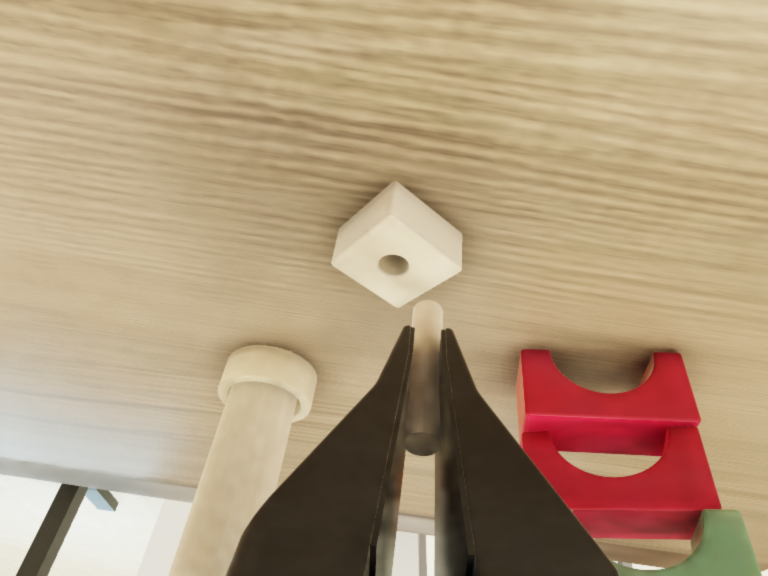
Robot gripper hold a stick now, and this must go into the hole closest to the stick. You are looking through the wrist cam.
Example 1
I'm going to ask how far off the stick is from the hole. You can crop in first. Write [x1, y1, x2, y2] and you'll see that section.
[320, 210, 550, 440]
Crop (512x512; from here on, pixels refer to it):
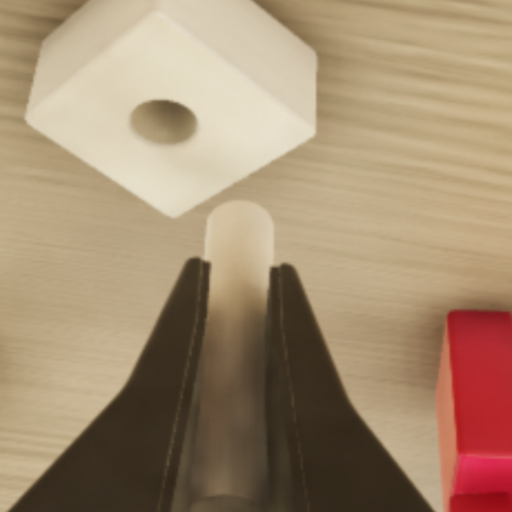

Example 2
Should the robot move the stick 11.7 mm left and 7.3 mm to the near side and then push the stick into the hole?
Not yet. Tilt the stick's back end 11.0° to the far side, pivoting on its leading end. Then make that move, and slide it straight in.

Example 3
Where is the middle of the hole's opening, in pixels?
[163, 126]

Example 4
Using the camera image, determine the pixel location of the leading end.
[240, 224]

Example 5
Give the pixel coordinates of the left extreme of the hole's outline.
[128, 123]

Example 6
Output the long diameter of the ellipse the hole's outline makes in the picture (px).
69 px

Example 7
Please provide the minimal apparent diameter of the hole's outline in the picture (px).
47 px

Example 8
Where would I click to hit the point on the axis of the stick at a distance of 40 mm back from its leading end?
[230, 457]

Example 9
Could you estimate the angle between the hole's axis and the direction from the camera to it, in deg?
46.6°

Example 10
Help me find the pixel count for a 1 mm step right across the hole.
7.3

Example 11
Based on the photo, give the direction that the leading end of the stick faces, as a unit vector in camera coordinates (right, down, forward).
[0.09, -0.61, 0.79]

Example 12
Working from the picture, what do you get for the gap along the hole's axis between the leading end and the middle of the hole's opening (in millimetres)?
10.0 mm

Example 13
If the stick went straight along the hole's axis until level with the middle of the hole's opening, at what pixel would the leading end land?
[243, 169]
